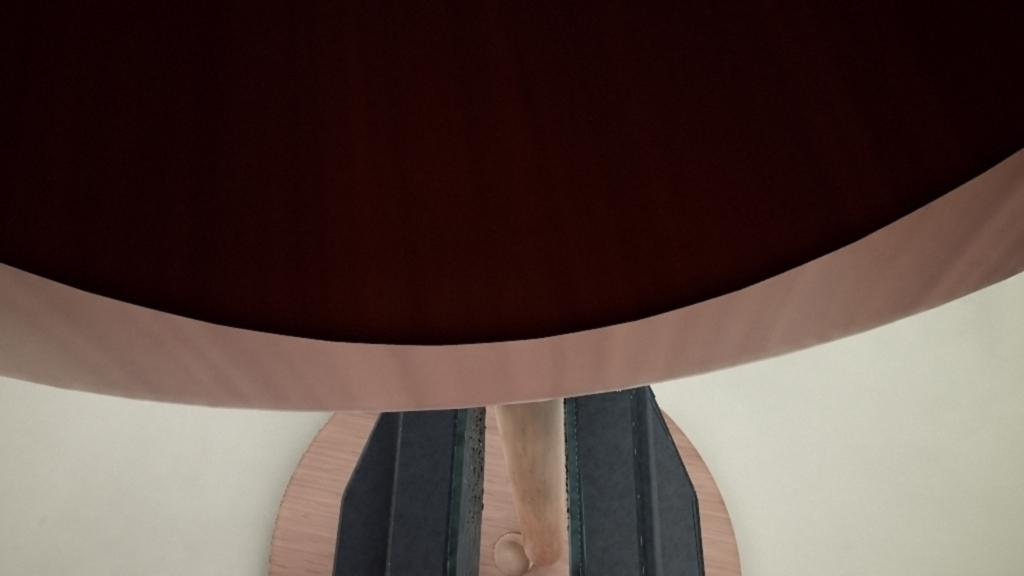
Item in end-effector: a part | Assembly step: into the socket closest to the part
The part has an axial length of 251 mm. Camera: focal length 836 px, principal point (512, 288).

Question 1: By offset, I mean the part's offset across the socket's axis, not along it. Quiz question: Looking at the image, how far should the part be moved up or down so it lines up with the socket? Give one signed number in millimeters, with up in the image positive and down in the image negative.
-1 mm
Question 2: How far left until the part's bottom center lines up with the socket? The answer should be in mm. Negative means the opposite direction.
+8
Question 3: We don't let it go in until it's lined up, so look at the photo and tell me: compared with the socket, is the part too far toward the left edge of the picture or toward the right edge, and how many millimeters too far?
Toward the right edge, 8 mm
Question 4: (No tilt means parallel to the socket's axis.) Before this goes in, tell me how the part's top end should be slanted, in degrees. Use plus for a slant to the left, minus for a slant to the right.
-12°
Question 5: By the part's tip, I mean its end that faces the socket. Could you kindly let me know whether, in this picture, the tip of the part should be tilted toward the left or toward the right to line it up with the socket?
The tip should be tilted toward the left.
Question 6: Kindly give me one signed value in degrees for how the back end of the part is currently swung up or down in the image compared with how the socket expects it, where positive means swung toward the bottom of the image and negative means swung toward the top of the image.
+3°
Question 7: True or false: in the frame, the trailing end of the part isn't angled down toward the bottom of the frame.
False
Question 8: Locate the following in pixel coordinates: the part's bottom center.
(544, 546)
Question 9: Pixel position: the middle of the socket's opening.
(514, 553)
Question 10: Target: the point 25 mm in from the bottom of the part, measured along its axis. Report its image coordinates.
(542, 527)
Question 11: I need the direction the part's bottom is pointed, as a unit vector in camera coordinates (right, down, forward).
[0.06, 0.47, 0.88]
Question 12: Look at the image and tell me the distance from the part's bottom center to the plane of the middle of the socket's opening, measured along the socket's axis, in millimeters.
6 mm
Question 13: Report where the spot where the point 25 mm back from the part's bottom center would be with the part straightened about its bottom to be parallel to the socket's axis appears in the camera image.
(560, 524)
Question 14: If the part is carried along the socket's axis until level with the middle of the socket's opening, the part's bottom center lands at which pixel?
(540, 551)
